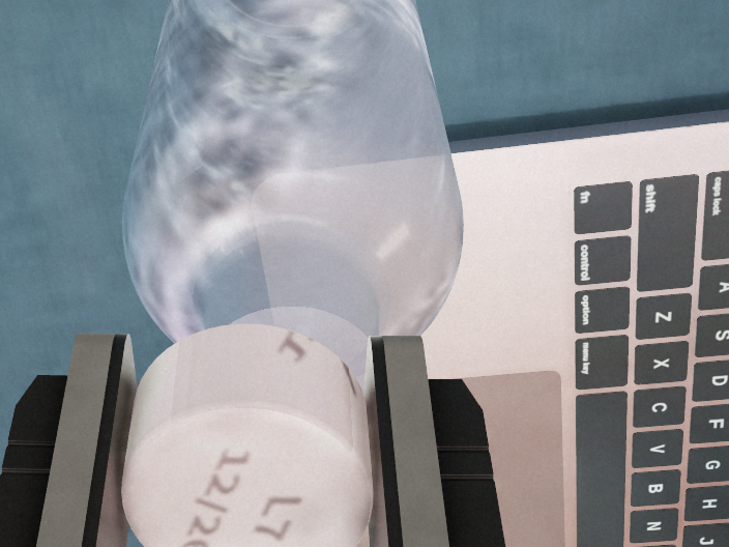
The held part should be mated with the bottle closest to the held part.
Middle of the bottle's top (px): (291, 377)
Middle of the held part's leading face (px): (249, 417)
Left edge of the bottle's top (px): (199, 373)
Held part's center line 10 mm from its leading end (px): (247, 468)
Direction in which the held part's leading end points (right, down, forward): [0.05, -0.50, 0.86]
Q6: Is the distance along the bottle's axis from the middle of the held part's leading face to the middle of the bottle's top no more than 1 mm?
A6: No
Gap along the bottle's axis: 8.1 mm
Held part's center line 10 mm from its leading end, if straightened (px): (247, 472)
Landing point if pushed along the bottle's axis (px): (252, 378)
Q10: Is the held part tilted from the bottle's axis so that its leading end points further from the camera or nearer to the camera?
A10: Further
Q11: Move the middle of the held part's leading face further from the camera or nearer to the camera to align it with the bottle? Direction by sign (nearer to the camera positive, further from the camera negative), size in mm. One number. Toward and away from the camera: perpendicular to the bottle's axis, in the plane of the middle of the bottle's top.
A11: 0.4
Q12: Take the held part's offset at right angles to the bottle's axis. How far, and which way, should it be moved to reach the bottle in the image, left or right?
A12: 5.6 mm right
